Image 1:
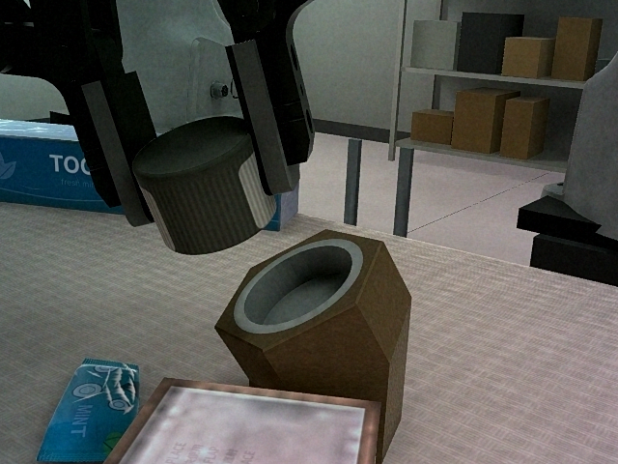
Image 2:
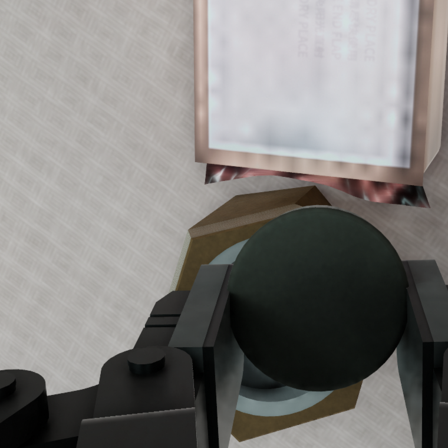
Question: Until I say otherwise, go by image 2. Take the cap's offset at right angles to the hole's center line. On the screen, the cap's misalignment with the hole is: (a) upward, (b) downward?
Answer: (a) upward
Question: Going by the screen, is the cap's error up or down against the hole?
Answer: The error is up on the screen.
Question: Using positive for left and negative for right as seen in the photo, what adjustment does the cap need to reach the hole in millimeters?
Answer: +4.0 mm
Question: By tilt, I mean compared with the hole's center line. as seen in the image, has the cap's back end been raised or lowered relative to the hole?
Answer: it's been raised.
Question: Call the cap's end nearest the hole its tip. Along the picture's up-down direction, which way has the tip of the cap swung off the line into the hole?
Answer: Downward
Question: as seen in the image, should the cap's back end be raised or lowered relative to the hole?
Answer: it should be lowered.
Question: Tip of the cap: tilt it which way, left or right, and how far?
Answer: 11° to the left
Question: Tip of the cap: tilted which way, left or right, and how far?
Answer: 11° to the right
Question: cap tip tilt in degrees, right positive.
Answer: 11
